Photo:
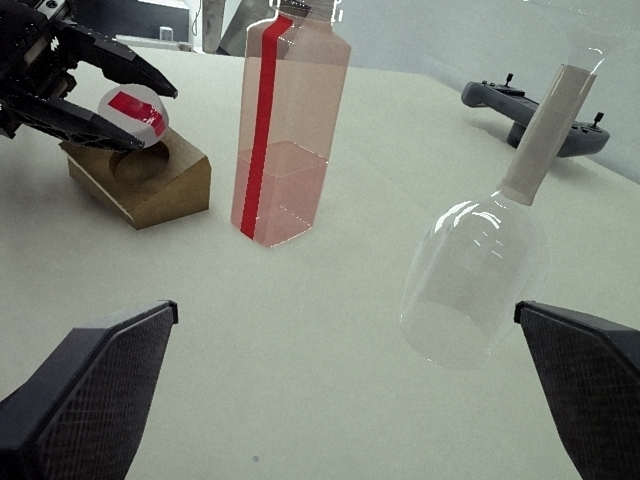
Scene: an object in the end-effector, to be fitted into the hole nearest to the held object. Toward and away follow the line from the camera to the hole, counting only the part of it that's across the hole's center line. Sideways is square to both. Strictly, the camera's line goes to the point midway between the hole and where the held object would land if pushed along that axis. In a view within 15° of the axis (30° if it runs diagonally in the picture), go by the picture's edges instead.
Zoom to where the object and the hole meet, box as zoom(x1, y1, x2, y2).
zoom(60, 80, 220, 240)
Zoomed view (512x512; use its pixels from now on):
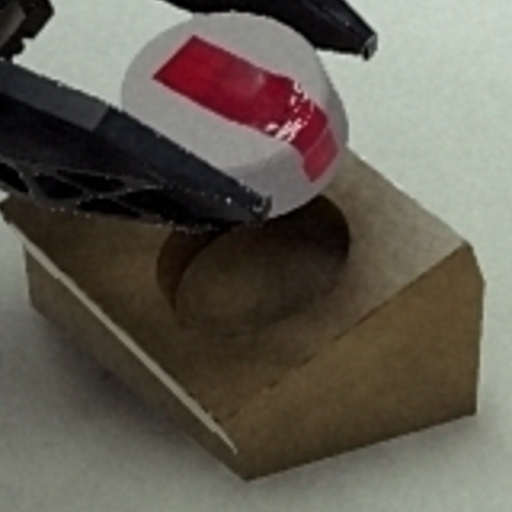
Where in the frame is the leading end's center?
x=245, y=136
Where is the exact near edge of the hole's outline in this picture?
x=287, y=318
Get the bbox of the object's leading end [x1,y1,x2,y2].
[139, 54, 349, 222]
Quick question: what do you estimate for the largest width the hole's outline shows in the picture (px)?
201 px
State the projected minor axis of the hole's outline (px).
139 px
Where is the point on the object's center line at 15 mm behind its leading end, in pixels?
x=223, y=87
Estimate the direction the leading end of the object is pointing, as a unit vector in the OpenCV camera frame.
[-0.11, 0.36, 0.92]
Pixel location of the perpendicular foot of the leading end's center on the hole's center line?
x=200, y=163
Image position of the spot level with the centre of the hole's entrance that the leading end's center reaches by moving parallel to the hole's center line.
x=293, y=229
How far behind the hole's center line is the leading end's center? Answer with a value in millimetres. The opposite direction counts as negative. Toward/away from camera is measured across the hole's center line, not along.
2
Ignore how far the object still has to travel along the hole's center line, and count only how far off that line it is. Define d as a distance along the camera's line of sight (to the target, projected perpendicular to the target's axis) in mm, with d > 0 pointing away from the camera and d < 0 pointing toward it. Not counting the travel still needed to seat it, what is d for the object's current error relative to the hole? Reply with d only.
2
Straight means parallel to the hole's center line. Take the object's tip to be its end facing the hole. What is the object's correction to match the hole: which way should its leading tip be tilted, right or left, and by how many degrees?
Right, 2 degrees
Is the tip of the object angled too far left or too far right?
Too far left
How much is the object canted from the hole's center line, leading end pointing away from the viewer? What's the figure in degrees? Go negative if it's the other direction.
12
